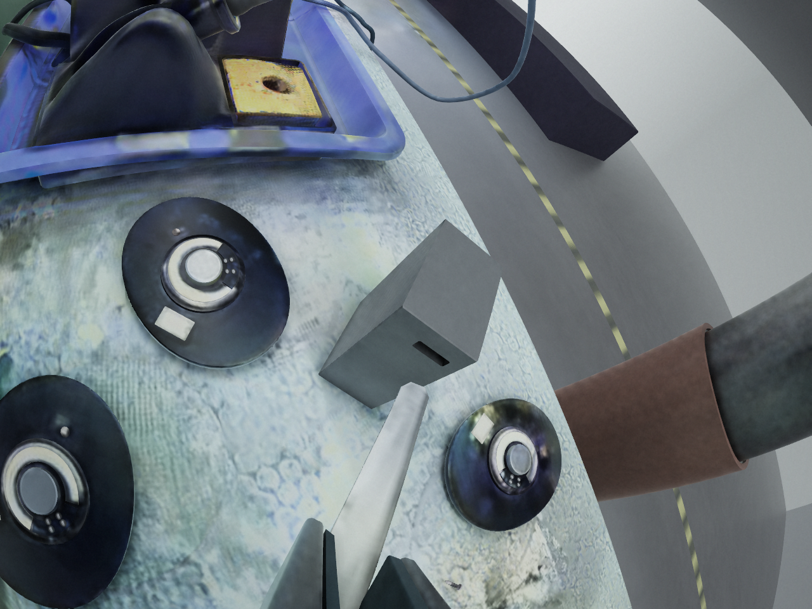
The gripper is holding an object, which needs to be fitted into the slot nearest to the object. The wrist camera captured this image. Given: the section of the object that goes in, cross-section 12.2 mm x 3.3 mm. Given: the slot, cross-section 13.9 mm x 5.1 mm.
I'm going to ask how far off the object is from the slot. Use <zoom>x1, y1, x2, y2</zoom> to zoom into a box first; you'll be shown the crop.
<zoom>280, 260, 510, 490</zoom>
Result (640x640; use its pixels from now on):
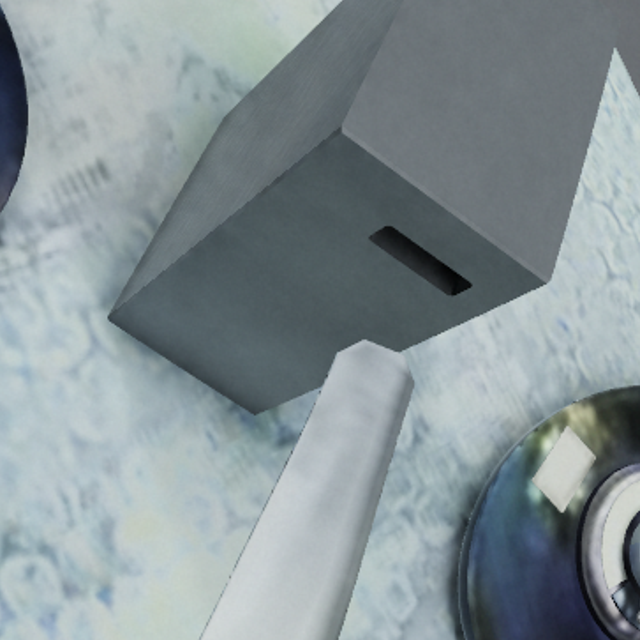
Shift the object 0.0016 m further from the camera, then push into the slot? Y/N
No. Tilt the object's back end 12° further from the camera, pivoting on its leading end. Twist it 23° clockwise, as seen from its back end. Then make that move, and push it straight in.
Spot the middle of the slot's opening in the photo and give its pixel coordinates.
(420, 261)
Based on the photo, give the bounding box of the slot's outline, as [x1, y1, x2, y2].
[366, 224, 474, 297]
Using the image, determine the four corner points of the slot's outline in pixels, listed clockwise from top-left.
(366, 238), (388, 224), (474, 285), (450, 297)
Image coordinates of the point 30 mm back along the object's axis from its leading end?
(298, 568)
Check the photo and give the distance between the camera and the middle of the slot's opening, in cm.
13.2 cm
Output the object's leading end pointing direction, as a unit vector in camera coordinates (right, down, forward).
[0.29, -0.57, 0.77]
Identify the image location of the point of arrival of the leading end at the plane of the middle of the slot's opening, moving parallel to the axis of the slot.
(420, 254)
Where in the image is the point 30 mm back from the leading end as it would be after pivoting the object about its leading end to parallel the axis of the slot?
(285, 586)
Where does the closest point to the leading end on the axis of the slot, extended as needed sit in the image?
(381, 360)
